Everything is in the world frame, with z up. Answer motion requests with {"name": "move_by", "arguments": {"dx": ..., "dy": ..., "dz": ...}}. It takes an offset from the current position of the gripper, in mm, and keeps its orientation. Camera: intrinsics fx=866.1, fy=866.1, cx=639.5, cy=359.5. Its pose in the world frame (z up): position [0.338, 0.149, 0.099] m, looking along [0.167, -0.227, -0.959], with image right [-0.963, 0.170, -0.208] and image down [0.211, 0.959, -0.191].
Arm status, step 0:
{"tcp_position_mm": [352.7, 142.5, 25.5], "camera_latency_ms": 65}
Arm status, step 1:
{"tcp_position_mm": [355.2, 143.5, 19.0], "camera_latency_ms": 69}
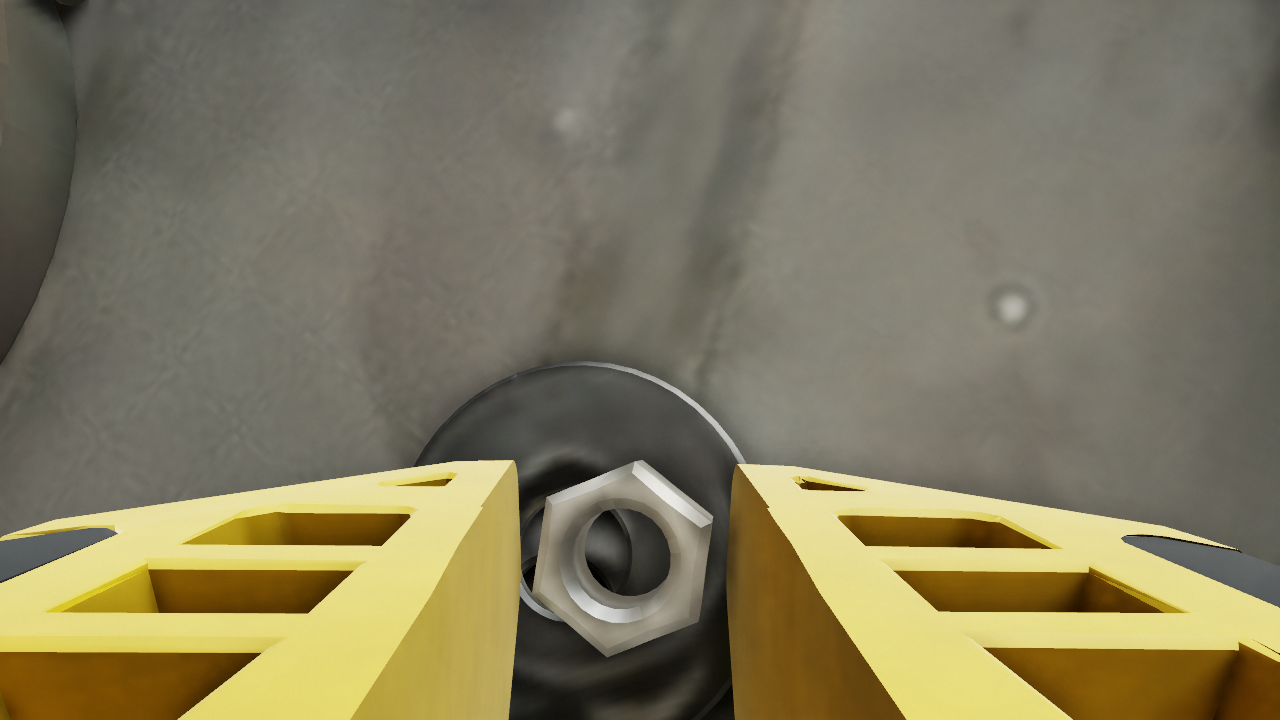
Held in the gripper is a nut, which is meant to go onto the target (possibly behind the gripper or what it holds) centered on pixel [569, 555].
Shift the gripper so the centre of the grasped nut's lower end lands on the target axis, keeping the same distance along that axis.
{"name": "move_by", "arguments": {"dx": 8.8, "dy": -0.7, "dz": 0.0}}

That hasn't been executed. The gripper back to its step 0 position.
{"name": "move_by", "arguments": {"dx": -2.5, "dy": -1.0, "dz": 6.5}}
